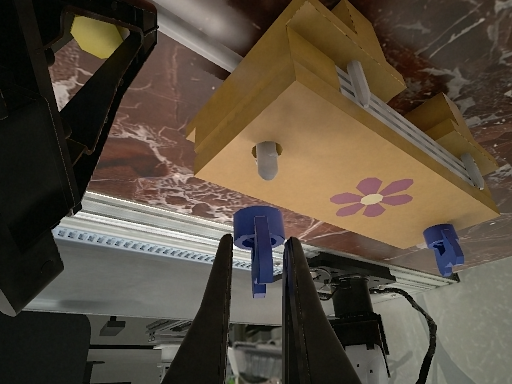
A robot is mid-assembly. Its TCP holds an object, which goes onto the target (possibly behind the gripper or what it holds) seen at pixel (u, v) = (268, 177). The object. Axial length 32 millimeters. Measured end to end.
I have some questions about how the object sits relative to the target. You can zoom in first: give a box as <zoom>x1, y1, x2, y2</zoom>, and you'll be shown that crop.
<zoom>190, 130, 330, 270</zoom>
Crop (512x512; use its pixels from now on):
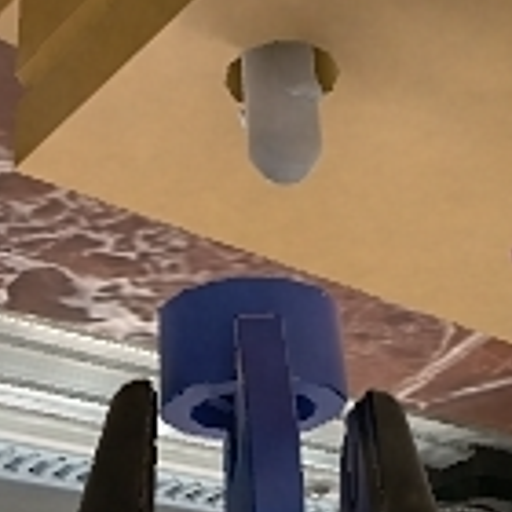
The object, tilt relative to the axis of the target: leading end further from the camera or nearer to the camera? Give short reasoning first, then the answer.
If it were straight, the object would be seen about 63° from end-on
It's seen about 67° from end-on
Its rear end leans 67 - 63 = 4° further from the camera, so its leading end points nearer to the camera
So: nearer
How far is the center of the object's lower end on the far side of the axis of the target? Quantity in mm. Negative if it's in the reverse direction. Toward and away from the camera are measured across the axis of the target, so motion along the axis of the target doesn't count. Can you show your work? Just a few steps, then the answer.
Leading end at [247, 311], target at [287, 174]
Gap along the axis ≈ 16.2 mm
Pushed straight on, it lands at [240, 195]
Its miss has a component of 17.4 px further from the camera
Scale that way ≈ 4.4 px/mm
Offset = 17.4 / 4.4 = 4.0 mm
So: 4.0
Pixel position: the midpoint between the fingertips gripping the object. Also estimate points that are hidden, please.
[251, 409]
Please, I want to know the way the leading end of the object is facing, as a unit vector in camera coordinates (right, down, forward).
[-0.05, -0.89, 0.46]
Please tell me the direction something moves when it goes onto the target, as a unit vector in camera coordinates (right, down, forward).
[-0.05, -0.86, 0.51]
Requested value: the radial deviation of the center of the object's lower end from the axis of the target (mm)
7.2 mm
